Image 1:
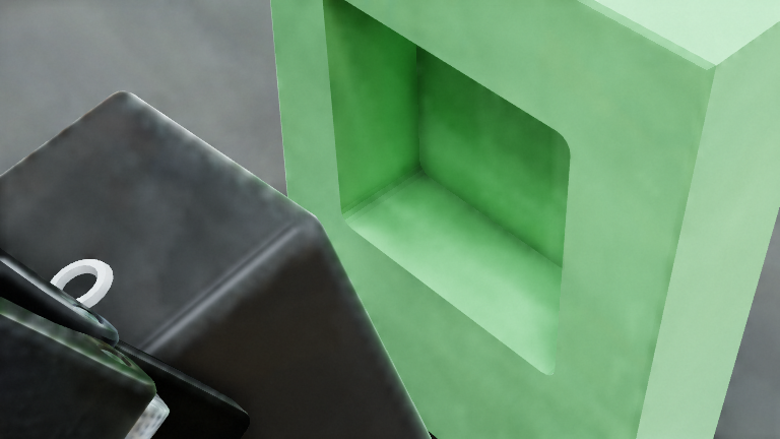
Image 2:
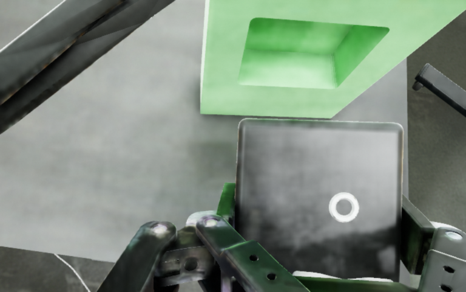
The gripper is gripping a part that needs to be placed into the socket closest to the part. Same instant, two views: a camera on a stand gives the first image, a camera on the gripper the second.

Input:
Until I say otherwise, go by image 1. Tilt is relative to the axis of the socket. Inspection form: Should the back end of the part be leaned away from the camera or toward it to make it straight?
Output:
The back end should be leaned 11° toward the camera.
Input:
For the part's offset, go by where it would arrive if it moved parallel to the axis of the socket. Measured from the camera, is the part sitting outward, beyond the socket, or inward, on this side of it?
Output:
Inward
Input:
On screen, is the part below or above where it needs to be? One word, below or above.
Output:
above
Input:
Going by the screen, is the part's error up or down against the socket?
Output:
The error is up on the screen.
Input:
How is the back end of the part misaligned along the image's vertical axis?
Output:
Tilted down
